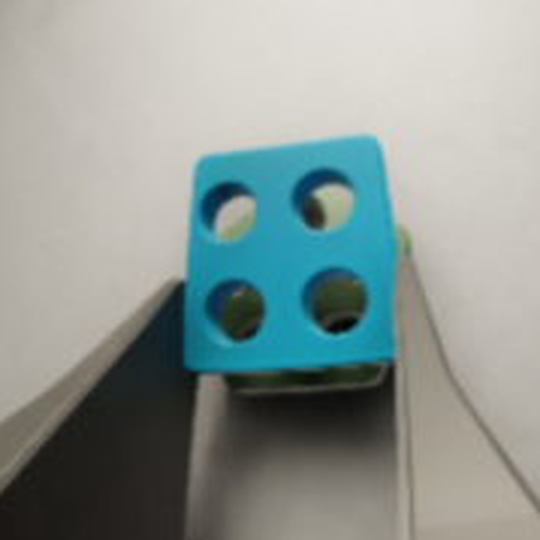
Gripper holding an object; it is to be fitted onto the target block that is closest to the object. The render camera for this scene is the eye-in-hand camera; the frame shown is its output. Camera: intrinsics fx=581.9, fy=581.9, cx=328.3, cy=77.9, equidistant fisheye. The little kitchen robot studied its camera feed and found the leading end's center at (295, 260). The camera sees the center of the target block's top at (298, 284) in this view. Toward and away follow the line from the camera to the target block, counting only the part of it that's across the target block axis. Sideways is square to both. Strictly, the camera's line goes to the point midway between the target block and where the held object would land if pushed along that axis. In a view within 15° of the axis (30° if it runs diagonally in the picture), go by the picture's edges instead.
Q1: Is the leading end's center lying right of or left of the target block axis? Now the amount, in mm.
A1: 2.3 mm right

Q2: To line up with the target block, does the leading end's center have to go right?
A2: no

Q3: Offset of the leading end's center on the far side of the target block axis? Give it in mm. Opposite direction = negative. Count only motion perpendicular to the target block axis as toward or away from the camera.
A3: 0.5

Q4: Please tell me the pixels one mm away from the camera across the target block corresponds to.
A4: 4.3

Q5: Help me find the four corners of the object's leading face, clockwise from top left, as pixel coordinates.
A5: (198, 171), (388, 143), (414, 360), (199, 375)

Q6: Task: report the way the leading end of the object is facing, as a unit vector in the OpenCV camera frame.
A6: [0.21, 0.48, 0.85]

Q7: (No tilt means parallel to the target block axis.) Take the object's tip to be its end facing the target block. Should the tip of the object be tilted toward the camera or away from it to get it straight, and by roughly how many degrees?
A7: Toward the camera, 5°

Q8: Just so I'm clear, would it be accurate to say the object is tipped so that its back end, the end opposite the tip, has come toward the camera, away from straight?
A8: Yes

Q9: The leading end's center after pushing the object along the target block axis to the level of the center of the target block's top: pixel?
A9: (305, 277)

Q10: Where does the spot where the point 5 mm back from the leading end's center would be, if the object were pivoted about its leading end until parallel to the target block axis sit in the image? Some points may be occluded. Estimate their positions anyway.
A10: (289, 252)

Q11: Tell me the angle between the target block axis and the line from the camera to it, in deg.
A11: 21

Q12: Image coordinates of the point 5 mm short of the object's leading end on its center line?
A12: (288, 255)

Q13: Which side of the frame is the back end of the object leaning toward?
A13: Left

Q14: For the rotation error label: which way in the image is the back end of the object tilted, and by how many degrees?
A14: Left, 7°

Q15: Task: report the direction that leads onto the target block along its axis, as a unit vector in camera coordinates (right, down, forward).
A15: [0.16, 0.60, 0.78]
